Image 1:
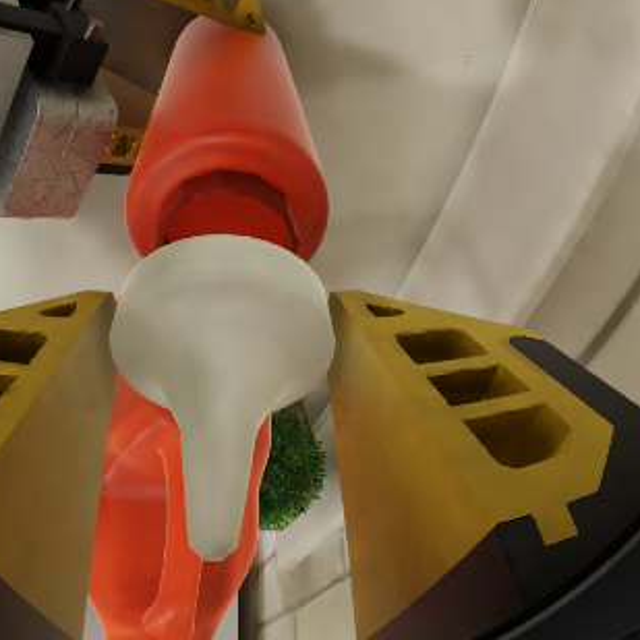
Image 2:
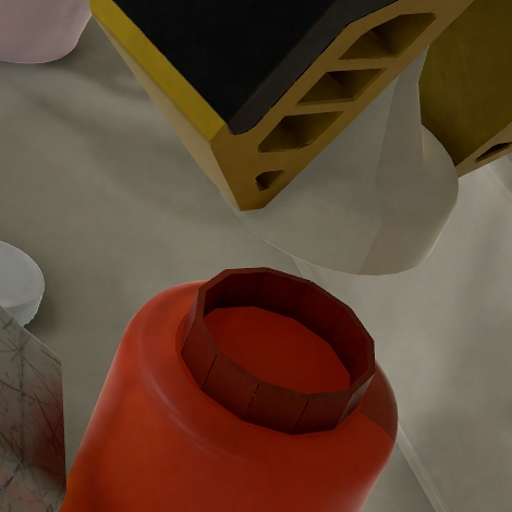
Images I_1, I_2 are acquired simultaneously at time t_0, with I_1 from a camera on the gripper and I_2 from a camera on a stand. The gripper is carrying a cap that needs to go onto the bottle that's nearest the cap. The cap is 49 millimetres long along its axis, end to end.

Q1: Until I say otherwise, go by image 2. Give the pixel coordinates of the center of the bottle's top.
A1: (287, 329)

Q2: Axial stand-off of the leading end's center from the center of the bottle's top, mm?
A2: 26.0 mm

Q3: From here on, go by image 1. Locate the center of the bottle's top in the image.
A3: (226, 249)

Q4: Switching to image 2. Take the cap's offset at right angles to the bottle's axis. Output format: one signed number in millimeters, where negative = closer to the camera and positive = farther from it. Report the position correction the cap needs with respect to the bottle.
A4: -2.2

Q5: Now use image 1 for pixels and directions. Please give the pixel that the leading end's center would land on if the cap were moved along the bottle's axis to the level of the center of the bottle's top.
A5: (224, 234)

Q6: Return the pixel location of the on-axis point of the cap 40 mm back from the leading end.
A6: (215, 499)

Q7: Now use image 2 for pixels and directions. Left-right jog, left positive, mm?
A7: -4.0 mm

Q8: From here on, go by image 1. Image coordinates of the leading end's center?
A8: (223, 313)

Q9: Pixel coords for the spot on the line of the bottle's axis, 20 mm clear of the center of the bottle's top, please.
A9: (226, 308)

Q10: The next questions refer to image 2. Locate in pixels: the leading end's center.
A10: (323, 201)

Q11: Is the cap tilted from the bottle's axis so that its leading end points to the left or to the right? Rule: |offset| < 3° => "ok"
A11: ok

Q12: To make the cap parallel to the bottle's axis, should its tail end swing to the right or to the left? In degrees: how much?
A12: Right, 1°

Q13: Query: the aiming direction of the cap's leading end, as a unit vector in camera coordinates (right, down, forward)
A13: [-0.31, 0.76, 0.57]

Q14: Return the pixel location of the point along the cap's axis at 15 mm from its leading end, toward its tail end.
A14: (355, 129)

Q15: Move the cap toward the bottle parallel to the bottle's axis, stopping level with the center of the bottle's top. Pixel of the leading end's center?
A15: (270, 313)

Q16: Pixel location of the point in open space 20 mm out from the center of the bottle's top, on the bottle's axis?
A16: (328, 244)
